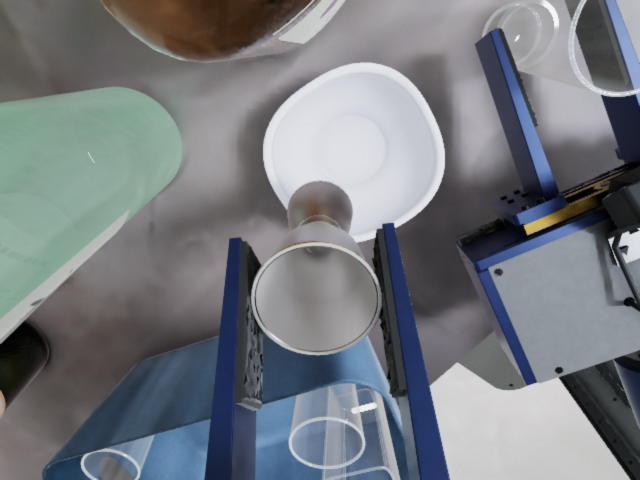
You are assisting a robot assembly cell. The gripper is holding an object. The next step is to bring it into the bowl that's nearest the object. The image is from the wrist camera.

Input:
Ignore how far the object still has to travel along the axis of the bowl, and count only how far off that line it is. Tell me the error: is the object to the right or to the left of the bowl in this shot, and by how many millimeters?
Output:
To the left, 21.2 millimeters

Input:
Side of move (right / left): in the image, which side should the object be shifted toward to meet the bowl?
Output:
Right

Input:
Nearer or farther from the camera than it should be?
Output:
farther

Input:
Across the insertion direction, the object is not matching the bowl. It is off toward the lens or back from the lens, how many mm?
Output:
Back from the lens, 16.1 mm.

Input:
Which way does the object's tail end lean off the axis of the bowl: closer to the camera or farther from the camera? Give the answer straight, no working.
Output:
Closer

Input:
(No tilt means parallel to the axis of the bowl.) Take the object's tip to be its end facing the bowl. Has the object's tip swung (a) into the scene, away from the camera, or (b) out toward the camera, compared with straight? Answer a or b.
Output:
a

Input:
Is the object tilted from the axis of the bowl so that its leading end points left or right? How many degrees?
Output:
1° left

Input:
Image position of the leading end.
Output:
(320, 212)

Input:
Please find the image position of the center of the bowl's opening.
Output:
(354, 162)

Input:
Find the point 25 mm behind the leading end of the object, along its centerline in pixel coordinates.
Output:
(320, 230)

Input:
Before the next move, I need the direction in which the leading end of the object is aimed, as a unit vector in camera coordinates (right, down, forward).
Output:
[0.00, -0.40, 0.92]

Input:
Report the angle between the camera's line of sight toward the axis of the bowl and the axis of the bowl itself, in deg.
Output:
16

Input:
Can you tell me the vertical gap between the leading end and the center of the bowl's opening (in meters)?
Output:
0.0327

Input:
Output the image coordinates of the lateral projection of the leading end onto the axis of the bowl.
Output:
(358, 179)

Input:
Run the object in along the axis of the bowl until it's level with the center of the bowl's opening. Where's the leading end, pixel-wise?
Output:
(320, 192)
